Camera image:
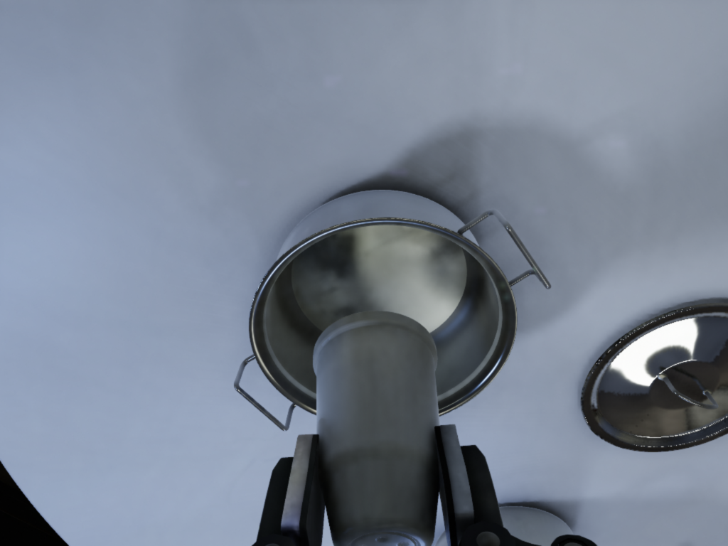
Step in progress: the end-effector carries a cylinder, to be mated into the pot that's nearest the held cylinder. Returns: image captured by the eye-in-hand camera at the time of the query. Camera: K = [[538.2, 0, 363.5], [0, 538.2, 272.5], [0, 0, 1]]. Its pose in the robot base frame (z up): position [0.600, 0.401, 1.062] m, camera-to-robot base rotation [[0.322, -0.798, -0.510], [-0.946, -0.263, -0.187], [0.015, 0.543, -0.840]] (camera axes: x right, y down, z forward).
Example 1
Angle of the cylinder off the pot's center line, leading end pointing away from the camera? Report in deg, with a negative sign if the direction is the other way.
-6
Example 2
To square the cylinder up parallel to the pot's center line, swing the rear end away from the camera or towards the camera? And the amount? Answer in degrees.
6° towards
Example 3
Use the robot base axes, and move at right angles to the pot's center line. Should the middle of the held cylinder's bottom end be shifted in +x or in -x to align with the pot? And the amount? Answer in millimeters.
6 mm +x
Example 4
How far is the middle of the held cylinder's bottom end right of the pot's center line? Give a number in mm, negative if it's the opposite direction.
-4
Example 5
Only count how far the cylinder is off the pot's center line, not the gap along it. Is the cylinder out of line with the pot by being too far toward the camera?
No
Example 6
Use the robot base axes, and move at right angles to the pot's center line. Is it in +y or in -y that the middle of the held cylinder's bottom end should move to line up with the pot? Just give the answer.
-y
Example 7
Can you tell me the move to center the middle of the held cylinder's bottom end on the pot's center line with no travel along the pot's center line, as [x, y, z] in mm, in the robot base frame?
[6.1, -1.3, 0.0]
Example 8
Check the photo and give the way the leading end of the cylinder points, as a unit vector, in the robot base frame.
[0.09, 0.04, -0.99]
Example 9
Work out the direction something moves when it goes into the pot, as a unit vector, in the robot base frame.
[0.00, 0.00, -1.00]
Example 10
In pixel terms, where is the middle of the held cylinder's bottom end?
[374, 354]
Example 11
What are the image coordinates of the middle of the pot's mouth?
[383, 336]
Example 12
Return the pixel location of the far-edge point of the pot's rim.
[387, 424]
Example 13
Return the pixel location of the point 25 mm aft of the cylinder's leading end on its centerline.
[377, 408]
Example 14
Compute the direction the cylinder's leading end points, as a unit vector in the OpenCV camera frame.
[-0.02, -0.62, 0.78]
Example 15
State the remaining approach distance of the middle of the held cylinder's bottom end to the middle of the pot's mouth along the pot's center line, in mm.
4 mm
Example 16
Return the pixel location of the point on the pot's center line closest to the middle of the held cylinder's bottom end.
[383, 342]
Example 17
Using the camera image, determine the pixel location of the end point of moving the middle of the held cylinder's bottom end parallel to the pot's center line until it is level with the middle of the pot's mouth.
[374, 347]
